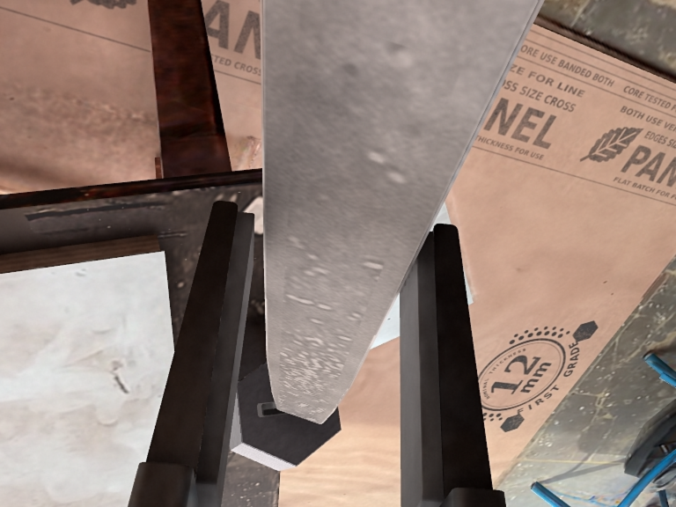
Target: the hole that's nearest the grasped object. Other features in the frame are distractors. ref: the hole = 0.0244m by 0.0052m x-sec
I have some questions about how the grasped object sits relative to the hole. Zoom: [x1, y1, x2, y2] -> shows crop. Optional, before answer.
[230, 300, 420, 490]
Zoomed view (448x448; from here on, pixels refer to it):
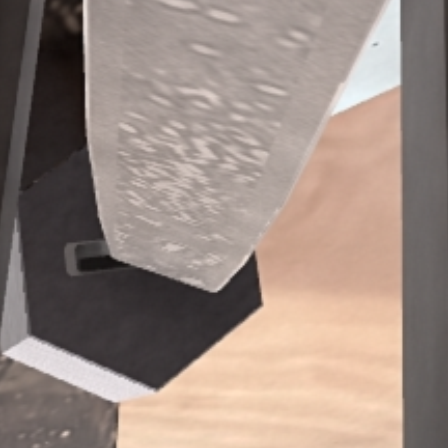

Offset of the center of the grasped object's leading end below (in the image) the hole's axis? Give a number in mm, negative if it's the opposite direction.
6.4

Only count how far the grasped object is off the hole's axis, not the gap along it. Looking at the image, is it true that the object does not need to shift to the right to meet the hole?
No

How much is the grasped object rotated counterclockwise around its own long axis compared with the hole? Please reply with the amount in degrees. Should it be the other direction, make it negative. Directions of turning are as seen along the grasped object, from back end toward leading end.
-27

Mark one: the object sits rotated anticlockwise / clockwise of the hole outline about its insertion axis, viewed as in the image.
clockwise

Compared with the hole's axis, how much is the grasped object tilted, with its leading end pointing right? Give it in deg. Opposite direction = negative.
9

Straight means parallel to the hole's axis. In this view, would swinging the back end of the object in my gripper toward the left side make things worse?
Yes

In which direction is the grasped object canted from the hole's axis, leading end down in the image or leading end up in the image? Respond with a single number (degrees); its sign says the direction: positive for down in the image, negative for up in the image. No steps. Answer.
4
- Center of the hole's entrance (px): (139, 251)
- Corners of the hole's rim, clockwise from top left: (74, 244), (201, 229), (204, 257), (77, 273)
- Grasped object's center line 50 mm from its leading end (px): (178, 204)
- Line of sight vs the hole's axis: 12°
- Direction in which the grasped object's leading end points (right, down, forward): [-0.08, 0.38, 0.92]

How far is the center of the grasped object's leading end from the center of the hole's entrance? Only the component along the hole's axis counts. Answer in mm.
Can't tell exactly from nearly end-on: roughly 15 to 49 mm. A side view would settle it.
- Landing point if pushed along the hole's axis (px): (133, 285)
